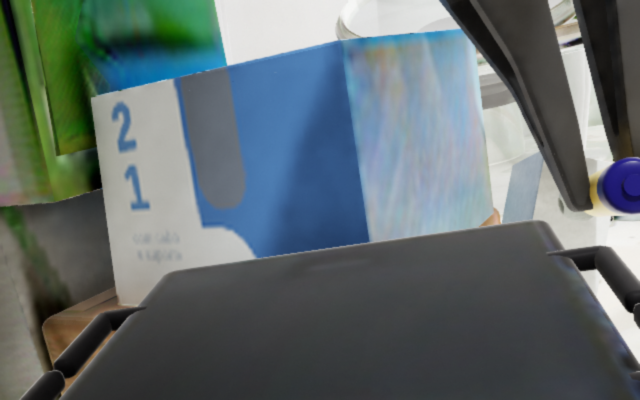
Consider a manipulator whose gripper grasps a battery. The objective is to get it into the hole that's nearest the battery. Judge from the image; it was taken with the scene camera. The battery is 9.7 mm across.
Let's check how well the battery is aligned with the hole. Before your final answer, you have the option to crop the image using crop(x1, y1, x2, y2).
crop(490, 130, 640, 280)
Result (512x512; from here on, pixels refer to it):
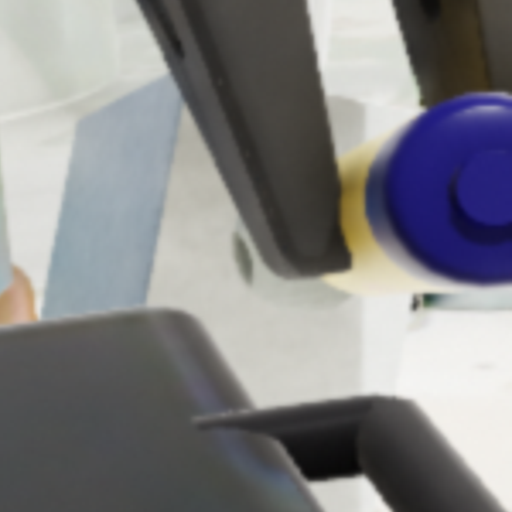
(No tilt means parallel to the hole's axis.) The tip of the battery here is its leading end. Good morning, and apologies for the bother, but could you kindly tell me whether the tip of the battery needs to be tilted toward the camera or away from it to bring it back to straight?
Toward
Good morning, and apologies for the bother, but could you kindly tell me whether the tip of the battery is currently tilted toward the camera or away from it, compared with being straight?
Away
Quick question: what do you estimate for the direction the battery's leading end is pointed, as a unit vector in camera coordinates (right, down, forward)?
[0.28, 0.03, 0.96]
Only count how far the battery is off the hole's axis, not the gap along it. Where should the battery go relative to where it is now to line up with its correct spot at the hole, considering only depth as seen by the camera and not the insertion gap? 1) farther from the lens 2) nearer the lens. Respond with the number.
1
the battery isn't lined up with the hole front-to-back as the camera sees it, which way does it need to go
back, away from the camera
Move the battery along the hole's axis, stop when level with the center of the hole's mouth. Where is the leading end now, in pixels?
(262, 249)
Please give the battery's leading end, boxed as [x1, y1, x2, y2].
[293, 150, 451, 296]
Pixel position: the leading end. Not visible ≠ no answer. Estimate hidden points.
(371, 223)
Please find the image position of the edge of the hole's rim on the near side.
(235, 260)
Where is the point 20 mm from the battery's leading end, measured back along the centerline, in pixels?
(421, 209)
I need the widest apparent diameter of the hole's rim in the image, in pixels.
143
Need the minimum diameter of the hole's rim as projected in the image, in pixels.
136
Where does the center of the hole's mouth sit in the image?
(302, 244)
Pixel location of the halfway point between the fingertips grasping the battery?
(416, 261)
